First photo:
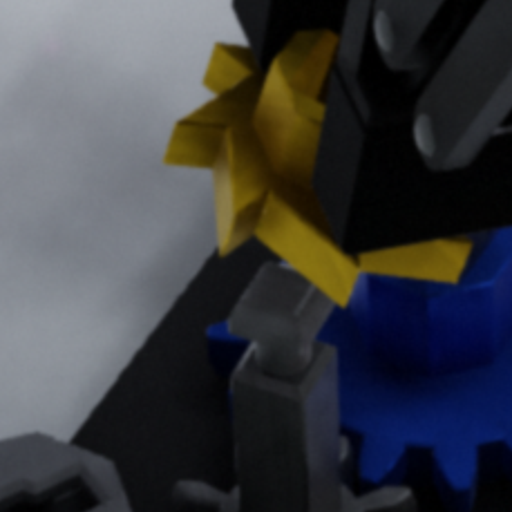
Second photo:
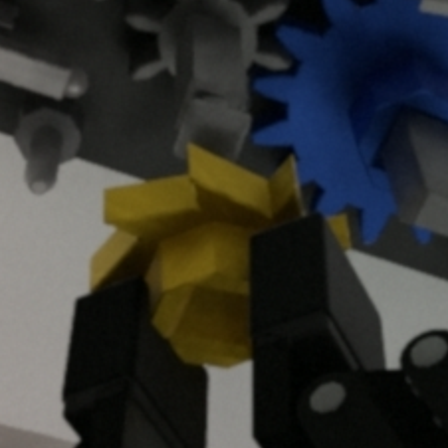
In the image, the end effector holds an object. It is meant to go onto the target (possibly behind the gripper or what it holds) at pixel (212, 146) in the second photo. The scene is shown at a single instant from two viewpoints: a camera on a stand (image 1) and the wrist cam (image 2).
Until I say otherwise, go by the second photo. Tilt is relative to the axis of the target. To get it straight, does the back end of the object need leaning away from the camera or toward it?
Toward the camera
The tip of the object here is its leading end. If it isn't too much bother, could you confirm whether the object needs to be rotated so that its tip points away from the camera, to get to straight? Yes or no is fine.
Yes
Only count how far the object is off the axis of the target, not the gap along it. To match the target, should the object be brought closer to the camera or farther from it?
Closer
